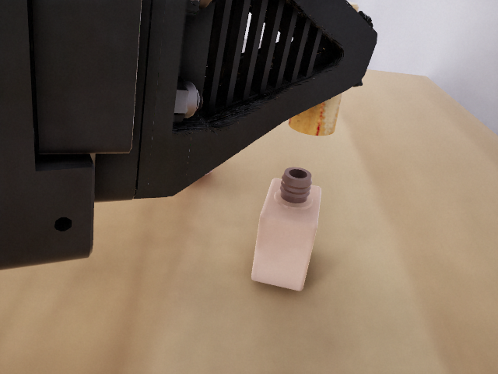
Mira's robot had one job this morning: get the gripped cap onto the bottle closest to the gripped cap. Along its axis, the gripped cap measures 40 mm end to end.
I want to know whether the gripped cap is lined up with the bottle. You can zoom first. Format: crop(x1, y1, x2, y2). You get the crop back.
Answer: crop(250, 80, 360, 190)
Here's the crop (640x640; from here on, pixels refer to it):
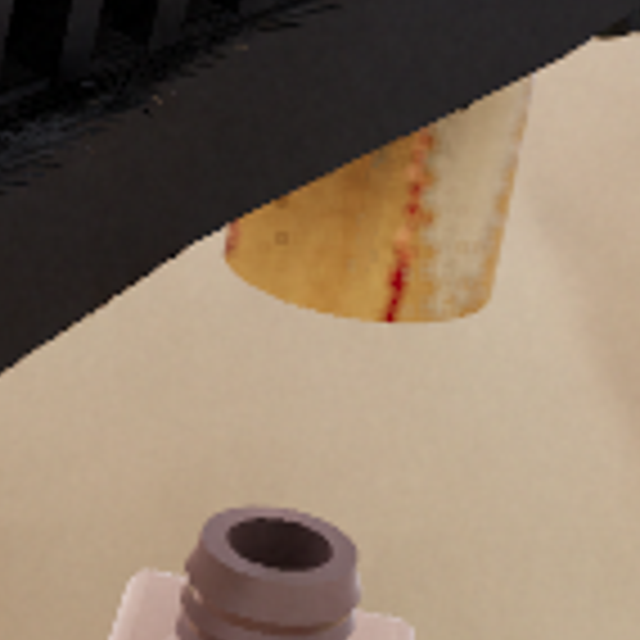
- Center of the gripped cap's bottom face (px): (357, 269)
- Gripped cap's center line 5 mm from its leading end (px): (372, 188)
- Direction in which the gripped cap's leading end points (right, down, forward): [-0.10, 0.86, 0.49]
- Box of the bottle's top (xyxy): [199, 504, 359, 585]
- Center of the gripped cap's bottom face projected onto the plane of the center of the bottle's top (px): (305, 538)

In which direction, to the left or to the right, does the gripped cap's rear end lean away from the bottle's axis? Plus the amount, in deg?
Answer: 0°

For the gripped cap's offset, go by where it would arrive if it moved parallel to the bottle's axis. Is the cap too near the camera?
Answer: No

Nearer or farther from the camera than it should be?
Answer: farther
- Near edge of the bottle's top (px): (271, 582)
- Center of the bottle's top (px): (279, 543)
